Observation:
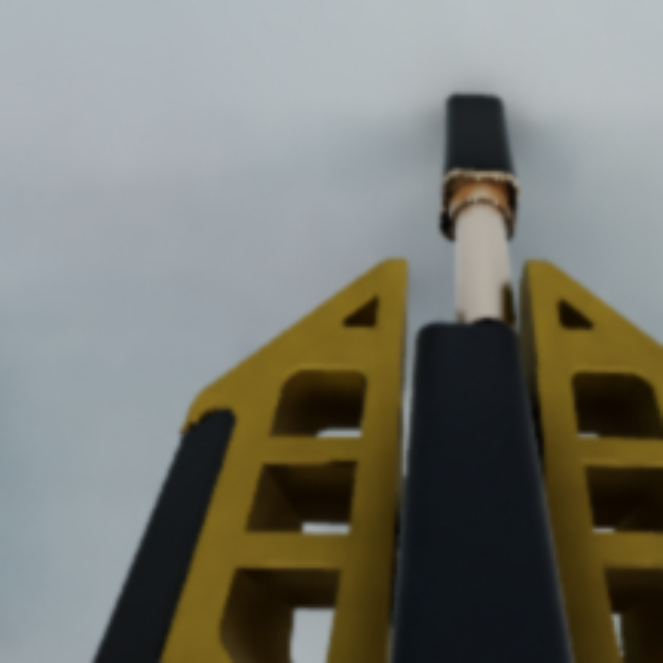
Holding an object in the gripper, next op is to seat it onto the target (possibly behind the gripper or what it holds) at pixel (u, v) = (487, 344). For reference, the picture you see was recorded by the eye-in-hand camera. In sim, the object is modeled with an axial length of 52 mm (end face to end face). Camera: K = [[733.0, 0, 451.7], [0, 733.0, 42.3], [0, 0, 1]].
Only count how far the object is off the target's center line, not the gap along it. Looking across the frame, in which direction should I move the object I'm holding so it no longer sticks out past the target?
To the right.
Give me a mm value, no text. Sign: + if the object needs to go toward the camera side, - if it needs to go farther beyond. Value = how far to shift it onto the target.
3.3
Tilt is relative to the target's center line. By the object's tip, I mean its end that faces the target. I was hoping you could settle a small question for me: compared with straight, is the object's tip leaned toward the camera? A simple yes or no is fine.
No
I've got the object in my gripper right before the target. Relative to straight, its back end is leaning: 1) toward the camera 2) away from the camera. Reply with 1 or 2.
1
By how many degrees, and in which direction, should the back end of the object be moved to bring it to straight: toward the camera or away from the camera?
8°, away from the camera
